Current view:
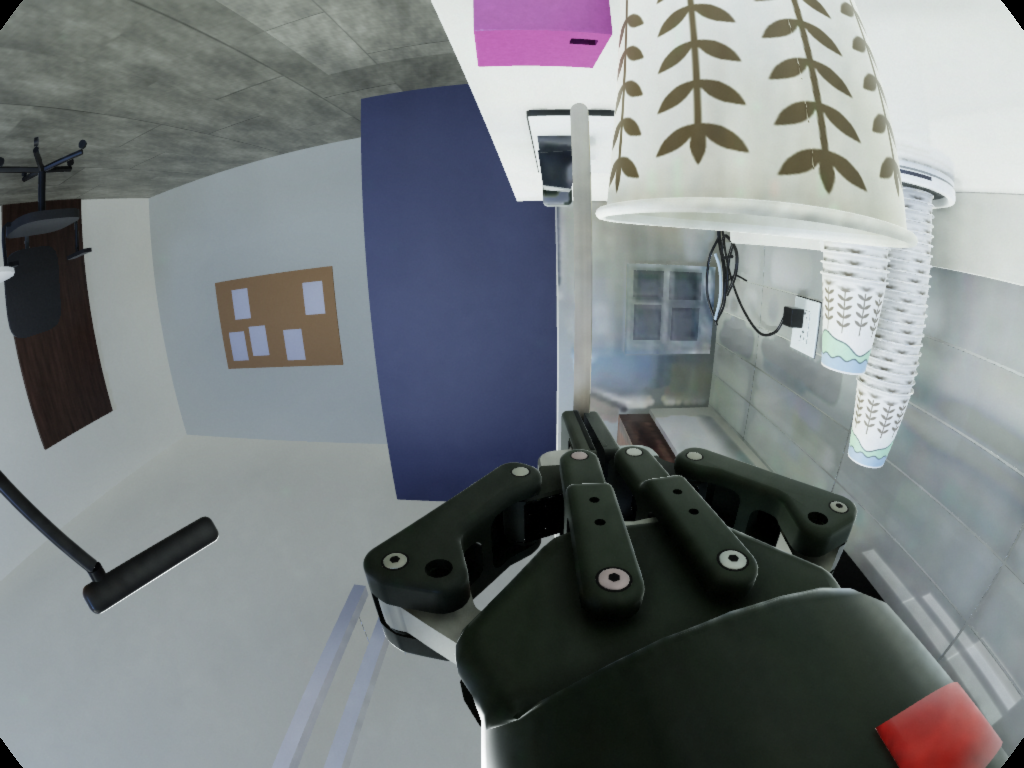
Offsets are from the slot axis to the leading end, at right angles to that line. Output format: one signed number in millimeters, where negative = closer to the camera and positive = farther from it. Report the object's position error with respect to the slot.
1.9
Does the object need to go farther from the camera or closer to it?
Closer to the camera, by 1.9 mm.
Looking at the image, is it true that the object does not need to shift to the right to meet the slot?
No
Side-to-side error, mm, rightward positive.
-3.2 mm
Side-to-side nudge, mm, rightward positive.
3.2 mm
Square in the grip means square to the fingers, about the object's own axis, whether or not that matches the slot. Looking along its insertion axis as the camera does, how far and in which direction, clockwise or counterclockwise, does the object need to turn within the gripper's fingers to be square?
It needs to turn 26° clockwise in the fingers.
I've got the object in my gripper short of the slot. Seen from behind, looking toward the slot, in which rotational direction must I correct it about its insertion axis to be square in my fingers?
Clockwise
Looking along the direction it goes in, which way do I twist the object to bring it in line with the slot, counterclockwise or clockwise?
Twist it 26° clockwise.
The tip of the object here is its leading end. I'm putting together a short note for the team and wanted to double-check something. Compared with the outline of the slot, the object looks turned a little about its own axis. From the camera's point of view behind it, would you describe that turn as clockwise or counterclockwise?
Counterclockwise
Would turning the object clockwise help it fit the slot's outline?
Yes.
